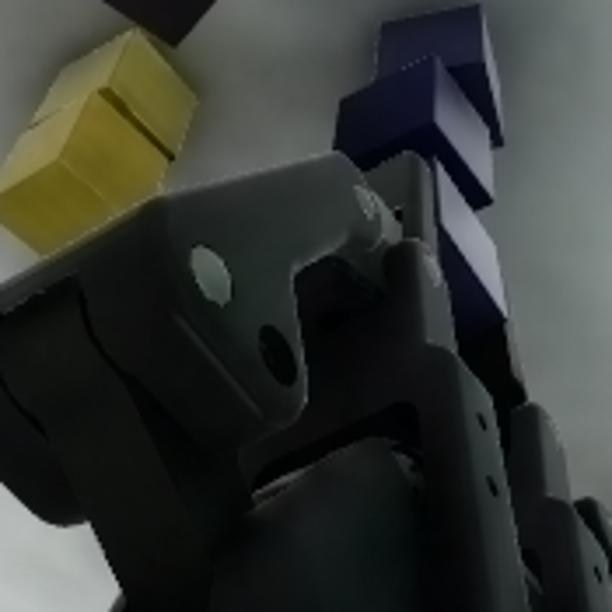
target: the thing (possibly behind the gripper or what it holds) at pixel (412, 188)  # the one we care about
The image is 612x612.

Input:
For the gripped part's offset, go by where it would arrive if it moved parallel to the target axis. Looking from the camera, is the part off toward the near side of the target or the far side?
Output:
Far side
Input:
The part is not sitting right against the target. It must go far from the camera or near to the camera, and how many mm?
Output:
Near to the camera, by 4.7 mm.
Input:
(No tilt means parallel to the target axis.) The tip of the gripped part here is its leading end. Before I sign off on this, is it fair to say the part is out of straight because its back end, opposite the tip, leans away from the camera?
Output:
No
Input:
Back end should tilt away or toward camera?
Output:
away
